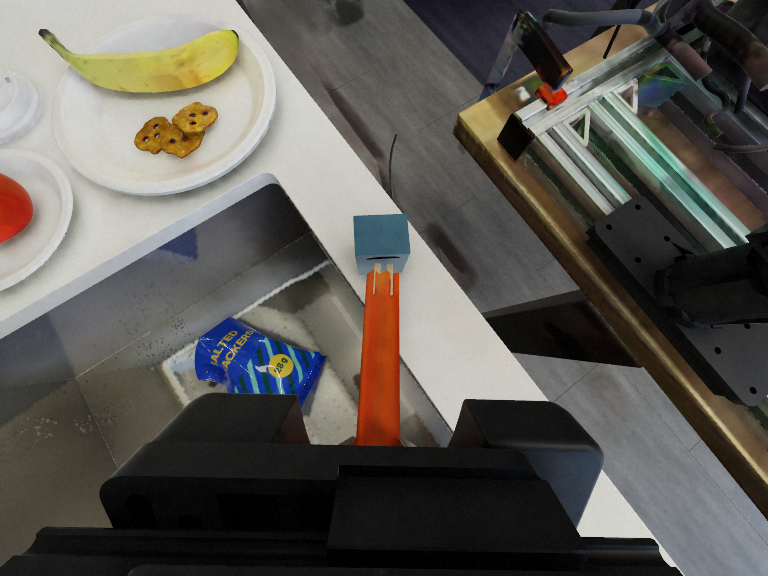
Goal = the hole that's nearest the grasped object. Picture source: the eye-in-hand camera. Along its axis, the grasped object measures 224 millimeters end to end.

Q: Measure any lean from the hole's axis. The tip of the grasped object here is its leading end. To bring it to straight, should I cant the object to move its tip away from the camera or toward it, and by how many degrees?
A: Tip toward the camera, 16.6°

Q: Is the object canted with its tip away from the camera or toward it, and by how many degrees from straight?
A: Tip away from the camera, 16.6°

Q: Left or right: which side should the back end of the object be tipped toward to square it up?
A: Right

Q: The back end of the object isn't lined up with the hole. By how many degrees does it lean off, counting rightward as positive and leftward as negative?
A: -5.0°

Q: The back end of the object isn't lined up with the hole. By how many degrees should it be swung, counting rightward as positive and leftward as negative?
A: +5.0°
